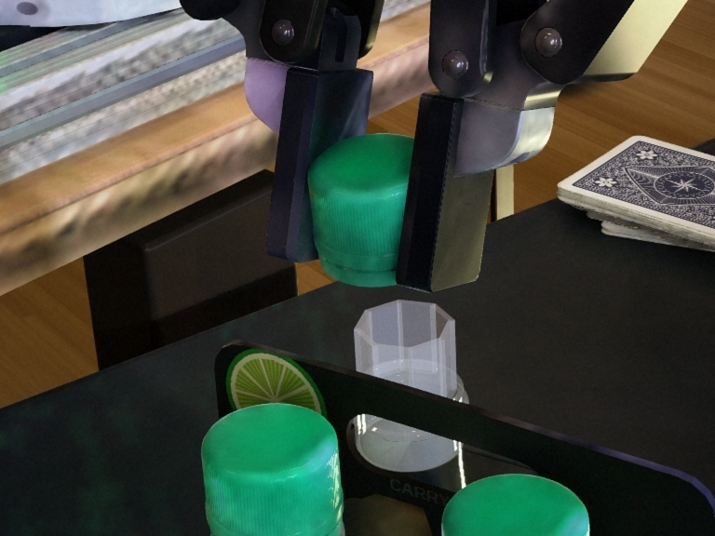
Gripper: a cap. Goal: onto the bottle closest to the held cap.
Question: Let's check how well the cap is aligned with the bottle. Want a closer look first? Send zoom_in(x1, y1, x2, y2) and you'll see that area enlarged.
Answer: zoom_in(240, 100, 580, 440)
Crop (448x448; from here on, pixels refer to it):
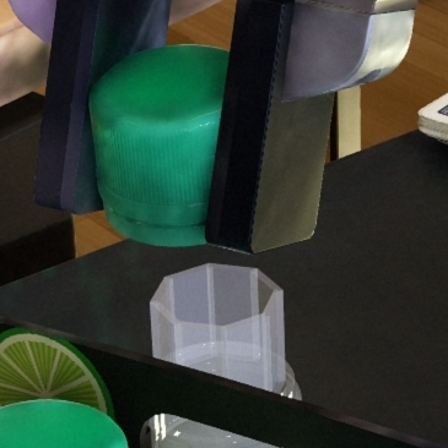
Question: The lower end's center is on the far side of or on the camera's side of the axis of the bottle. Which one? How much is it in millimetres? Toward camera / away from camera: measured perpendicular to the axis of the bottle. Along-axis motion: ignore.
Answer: 6.6 mm to the camera's side
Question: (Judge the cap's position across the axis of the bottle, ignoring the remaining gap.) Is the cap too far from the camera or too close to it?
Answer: Too close to the camera, by 6.6 mm.
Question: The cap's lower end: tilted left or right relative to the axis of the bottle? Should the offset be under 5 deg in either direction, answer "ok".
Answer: ok
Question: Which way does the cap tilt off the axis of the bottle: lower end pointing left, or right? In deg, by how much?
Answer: 3 deg right
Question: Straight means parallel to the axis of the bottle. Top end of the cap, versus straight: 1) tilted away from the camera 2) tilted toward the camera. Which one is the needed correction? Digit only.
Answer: 1
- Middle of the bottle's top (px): (216, 296)
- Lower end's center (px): (187, 201)
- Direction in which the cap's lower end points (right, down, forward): [0.10, 0.84, 0.53]
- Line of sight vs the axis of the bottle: 59 deg
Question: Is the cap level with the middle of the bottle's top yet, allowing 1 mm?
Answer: No
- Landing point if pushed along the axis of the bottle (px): (193, 319)
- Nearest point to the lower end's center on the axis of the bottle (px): (211, 179)
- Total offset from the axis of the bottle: 7.7 mm
